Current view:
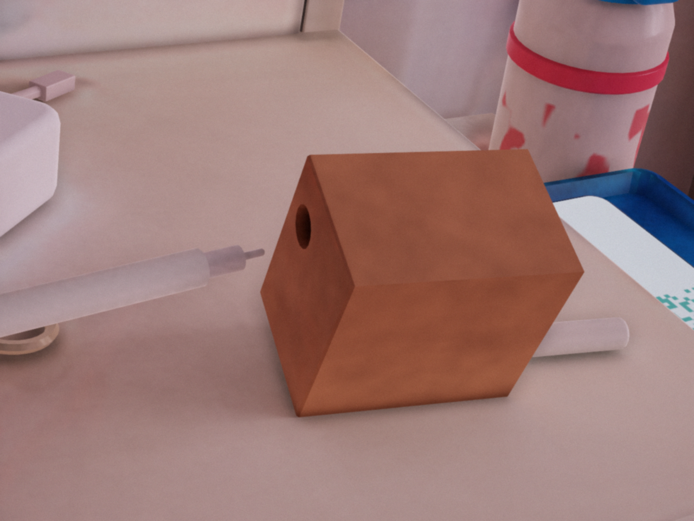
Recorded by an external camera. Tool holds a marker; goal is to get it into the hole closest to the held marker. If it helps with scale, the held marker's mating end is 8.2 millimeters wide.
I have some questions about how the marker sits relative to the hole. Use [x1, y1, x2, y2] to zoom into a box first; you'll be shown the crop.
[110, 130, 360, 380]
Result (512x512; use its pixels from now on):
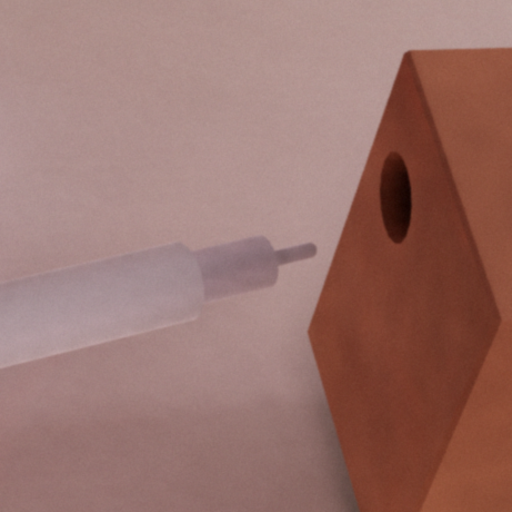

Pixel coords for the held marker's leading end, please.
(315, 248)

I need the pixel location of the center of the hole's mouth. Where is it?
(395, 197)

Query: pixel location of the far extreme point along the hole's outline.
(379, 198)

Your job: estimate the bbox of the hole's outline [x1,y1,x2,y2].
[379, 151, 411, 243]

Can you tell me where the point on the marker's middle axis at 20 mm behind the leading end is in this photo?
(147, 289)

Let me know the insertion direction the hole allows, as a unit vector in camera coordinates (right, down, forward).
[0.93, -0.05, 0.37]

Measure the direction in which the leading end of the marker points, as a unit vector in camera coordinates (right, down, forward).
[0.82, -0.21, 0.54]

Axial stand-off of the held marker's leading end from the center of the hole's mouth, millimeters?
9.5 mm

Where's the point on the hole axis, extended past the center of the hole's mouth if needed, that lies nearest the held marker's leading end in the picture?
(310, 201)

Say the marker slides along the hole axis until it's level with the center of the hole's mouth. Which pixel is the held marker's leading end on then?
(401, 244)

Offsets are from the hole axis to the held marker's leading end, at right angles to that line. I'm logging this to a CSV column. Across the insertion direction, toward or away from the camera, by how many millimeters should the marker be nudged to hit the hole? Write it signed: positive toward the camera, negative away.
-1.1

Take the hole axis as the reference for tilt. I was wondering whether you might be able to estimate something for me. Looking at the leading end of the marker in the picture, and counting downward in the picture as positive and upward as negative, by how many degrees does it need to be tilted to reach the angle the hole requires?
+9.2°

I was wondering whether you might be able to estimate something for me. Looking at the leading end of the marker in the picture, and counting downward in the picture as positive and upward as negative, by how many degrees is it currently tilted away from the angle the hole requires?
-9.2°

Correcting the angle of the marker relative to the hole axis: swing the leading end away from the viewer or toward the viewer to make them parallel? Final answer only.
toward

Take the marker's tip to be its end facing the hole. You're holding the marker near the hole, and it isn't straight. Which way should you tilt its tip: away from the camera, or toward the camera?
toward
